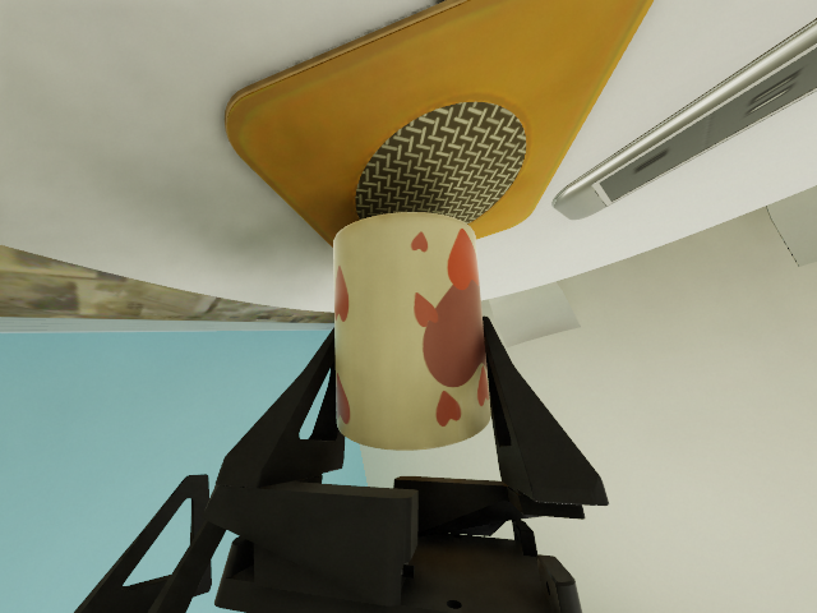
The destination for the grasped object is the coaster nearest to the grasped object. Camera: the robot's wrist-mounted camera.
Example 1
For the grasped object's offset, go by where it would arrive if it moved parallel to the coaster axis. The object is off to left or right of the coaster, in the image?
Left
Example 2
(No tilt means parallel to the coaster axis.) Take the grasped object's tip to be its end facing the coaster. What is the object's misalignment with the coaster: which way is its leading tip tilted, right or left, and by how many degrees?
Right, 14.5 degrees
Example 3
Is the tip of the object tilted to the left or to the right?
The tip is tilted to the right.
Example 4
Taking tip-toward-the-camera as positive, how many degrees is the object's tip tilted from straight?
8.3 degrees
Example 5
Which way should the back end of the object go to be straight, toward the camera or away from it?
Toward the camera, by 8.3°.
